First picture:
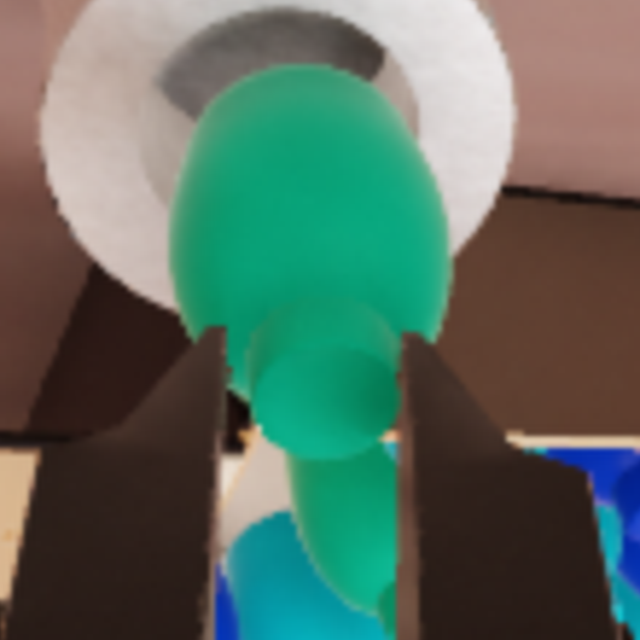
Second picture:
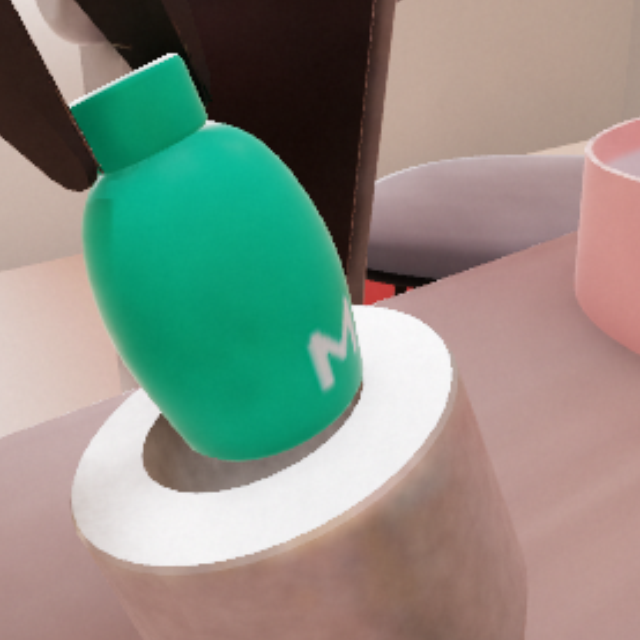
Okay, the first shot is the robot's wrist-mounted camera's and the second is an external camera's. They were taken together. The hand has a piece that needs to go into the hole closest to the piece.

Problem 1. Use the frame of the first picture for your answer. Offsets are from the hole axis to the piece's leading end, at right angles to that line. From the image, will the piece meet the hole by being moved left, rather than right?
Yes

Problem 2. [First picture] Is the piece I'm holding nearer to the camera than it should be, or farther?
It's farther than it should be.

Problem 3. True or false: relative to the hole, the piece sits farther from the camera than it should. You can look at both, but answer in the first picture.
True
